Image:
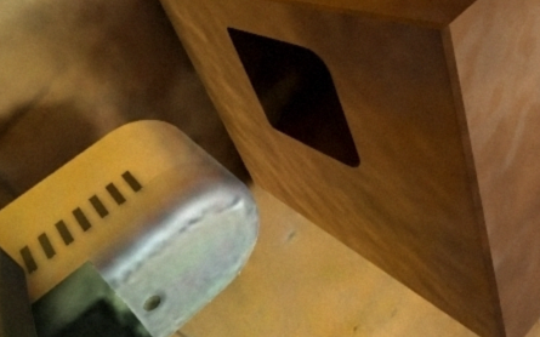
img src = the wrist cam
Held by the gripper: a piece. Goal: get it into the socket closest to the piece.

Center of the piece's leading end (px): [220, 167]
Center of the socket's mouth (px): [291, 96]
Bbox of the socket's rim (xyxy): [224, 25, 365, 174]
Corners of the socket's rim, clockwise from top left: [224, 25], [322, 51], [365, 174], [270, 127]
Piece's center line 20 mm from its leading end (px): [124, 244]
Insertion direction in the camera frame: [0.76, -0.59, 0.29]
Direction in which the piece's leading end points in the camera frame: [0.77, -0.57, 0.28]
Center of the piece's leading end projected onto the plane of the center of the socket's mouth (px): [294, 106]
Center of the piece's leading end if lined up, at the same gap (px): [216, 158]
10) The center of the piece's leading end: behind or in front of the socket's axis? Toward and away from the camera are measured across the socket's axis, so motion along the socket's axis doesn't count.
Behind
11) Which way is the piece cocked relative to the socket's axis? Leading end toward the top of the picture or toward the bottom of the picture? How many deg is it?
1 degree down
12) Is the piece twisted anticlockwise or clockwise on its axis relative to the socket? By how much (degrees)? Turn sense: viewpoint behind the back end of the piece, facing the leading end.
8 degrees clockwise
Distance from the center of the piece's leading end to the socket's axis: 2 mm
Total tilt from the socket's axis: 1 degree
